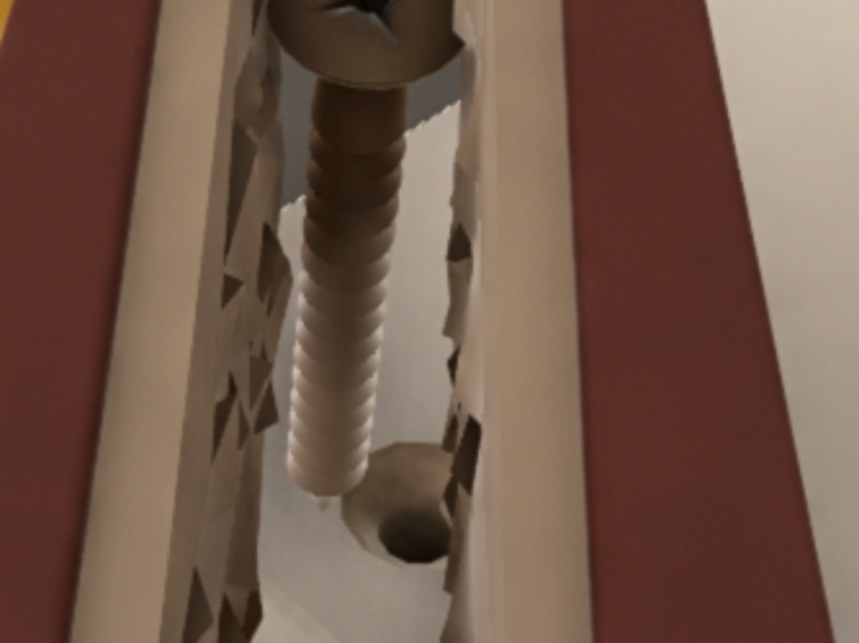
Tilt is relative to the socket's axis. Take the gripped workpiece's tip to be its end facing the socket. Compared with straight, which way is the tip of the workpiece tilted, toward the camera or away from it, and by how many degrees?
Away from the camera, 13°
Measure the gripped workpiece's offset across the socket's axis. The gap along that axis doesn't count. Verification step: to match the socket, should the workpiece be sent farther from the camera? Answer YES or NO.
YES
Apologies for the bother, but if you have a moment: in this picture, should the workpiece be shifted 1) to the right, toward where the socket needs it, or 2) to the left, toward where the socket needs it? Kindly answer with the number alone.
1
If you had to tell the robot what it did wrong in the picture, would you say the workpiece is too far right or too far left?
I'd say it's too far left.
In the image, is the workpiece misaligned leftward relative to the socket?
Yes
